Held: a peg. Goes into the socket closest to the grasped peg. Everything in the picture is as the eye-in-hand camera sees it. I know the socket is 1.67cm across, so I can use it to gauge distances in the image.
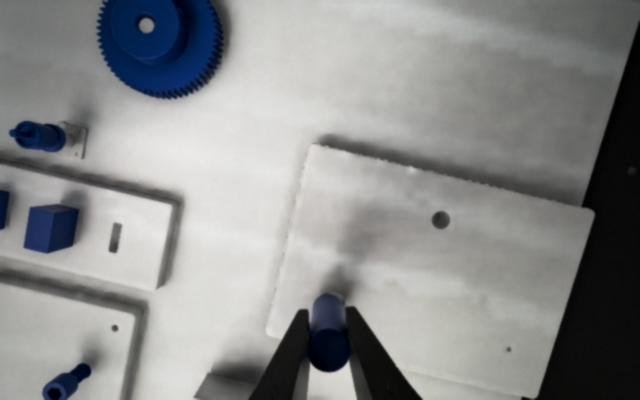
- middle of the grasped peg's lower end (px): [327, 309]
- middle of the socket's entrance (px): [331, 307]
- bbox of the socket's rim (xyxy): [315, 292, 347, 322]
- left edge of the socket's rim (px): [315, 307]
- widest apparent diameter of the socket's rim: 32 px
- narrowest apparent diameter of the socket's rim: 31 px
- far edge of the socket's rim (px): [331, 323]
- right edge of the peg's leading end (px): [343, 309]
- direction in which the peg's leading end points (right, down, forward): [0.02, 0.03, 1.00]
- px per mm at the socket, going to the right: 1.9
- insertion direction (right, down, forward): [0.02, -0.08, 1.00]
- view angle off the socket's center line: 23°
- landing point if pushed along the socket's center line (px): [327, 307]
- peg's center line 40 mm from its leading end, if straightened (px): [328, 352]
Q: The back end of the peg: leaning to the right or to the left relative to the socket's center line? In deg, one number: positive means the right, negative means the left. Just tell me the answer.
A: 0
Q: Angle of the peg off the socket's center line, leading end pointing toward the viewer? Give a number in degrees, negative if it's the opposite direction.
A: -7
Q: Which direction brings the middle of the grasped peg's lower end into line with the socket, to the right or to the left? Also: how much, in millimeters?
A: right, 2.0 mm
